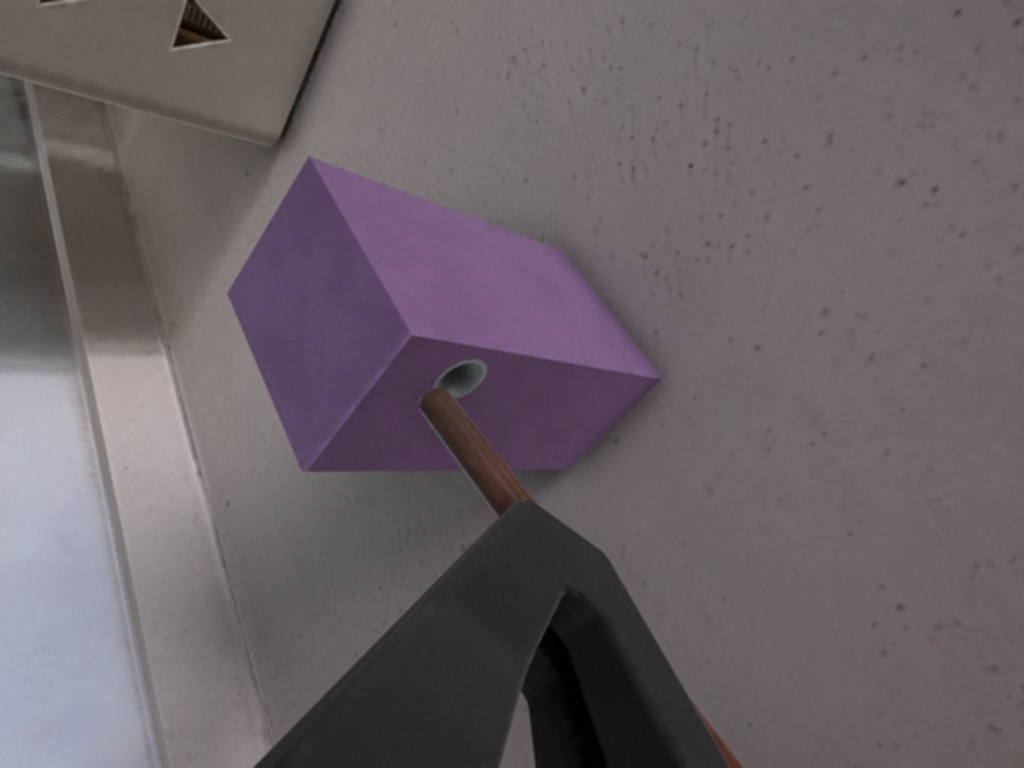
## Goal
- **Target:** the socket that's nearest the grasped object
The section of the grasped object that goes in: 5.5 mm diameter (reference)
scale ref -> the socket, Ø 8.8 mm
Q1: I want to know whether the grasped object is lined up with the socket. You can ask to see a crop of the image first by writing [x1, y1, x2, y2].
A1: [220, 190, 540, 510]
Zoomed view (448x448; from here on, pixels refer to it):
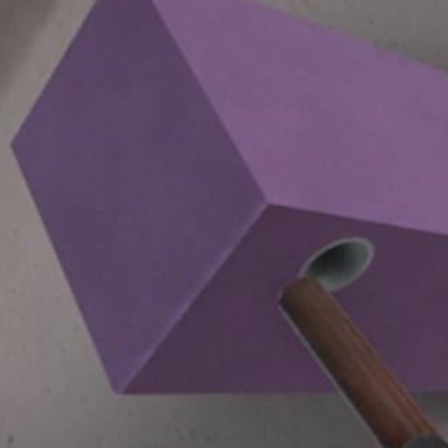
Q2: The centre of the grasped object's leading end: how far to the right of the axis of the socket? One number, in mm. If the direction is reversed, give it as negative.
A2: -5.1
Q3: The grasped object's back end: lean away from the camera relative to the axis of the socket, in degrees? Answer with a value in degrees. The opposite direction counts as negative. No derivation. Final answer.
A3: 9.4
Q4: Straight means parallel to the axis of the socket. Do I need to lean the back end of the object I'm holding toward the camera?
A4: Yes.
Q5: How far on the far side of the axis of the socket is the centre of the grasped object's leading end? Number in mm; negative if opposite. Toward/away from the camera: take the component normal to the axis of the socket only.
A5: -18.3
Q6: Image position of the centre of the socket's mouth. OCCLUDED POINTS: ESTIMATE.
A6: [336, 266]
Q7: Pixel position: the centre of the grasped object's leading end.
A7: [294, 287]
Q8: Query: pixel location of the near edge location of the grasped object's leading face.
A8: [289, 279]
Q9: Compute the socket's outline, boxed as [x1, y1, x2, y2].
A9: [303, 241, 368, 290]
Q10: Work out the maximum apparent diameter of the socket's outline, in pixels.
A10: 72
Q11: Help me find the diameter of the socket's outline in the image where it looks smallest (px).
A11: 37
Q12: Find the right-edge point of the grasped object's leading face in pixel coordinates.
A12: [313, 273]
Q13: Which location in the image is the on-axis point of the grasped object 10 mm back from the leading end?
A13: [352, 364]
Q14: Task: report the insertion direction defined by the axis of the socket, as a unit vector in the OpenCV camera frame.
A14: [-0.47, -0.74, 0.48]
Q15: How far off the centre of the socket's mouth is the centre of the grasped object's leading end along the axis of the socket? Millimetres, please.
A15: 10.7 mm
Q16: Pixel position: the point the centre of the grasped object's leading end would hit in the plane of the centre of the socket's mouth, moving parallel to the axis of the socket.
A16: [251, 211]
